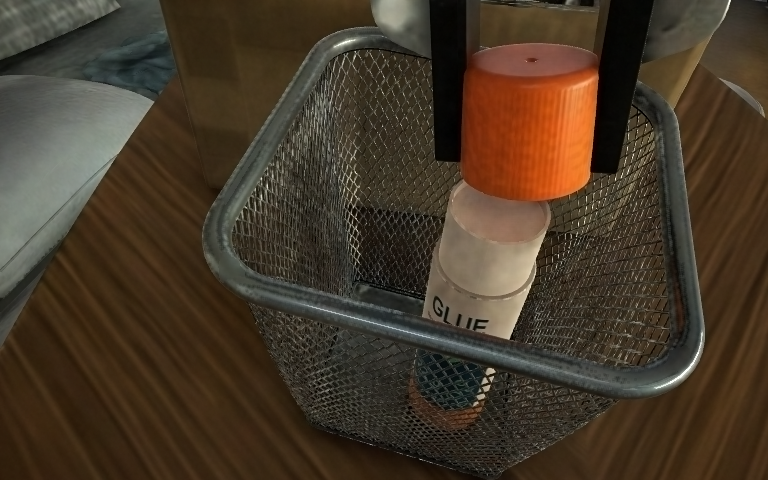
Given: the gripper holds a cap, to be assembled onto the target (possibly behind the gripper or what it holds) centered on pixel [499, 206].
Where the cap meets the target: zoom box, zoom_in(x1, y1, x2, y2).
zoom_in(340, 40, 620, 320)
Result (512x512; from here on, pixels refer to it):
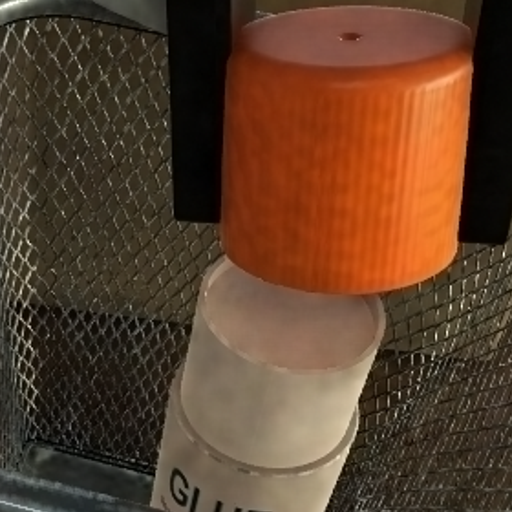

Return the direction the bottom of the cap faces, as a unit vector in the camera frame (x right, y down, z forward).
[0.07, 0.84, 0.54]

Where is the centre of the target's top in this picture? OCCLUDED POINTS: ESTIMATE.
(292,304)

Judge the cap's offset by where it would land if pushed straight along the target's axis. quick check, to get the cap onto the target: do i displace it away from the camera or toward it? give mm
toward the camera, 2 mm

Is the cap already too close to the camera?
No

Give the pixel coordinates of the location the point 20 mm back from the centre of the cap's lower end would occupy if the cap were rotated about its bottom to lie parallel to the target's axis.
(379,98)

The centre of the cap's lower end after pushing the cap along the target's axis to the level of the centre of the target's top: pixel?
(316,301)

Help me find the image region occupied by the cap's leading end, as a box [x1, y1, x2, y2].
[220, 193, 456, 295]

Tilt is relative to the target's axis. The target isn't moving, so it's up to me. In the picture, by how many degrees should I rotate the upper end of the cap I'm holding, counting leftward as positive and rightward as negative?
-11°

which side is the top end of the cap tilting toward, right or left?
left

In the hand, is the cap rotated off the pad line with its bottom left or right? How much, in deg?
right, 1°

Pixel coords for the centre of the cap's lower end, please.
(335,239)

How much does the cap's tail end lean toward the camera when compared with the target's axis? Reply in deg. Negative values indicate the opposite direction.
-13

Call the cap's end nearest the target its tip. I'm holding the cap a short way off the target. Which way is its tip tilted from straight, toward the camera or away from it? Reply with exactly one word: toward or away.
toward

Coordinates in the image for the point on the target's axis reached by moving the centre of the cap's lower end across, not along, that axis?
(309,242)
